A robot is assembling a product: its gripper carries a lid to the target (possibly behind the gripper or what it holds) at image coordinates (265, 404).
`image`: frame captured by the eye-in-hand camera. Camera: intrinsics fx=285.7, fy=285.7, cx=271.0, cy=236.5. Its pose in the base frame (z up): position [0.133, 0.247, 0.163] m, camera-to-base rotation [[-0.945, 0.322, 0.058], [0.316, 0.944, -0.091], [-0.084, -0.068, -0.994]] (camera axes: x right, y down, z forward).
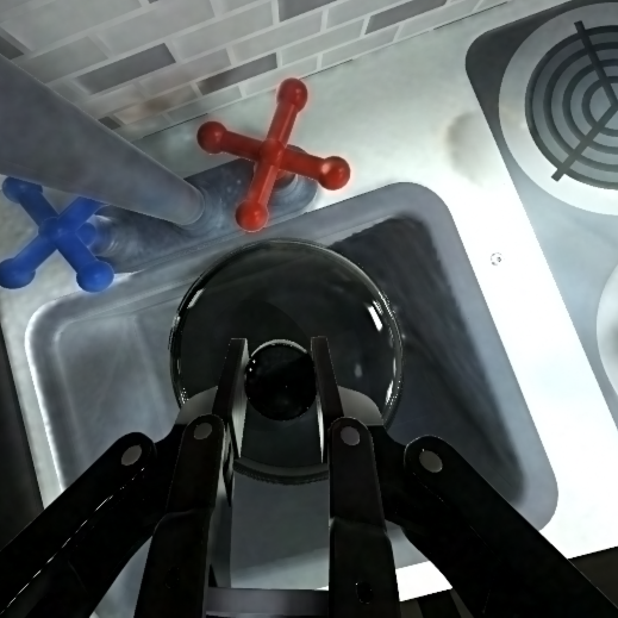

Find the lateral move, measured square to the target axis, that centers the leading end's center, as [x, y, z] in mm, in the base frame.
[19.7, 25.9, 0.0]

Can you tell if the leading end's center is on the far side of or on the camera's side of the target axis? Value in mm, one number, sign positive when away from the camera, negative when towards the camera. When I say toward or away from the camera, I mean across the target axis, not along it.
-32.2

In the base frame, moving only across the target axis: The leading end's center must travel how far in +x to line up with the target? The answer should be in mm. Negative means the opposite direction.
+19.7

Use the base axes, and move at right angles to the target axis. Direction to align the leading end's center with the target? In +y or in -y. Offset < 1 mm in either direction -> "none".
+y

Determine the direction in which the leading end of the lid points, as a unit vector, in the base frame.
[0.00, 0.00, -1.00]

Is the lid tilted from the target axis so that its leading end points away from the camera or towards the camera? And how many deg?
0 deg

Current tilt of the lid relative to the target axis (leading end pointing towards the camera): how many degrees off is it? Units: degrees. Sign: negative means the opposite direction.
0

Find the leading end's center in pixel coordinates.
[284, 352]

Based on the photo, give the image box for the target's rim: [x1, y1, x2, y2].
[44, 200, 530, 610]

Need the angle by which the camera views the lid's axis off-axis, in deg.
18

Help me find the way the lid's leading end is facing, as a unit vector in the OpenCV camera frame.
[0.09, 0.07, 0.99]

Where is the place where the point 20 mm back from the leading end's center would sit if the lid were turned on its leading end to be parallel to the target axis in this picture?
[282, 367]
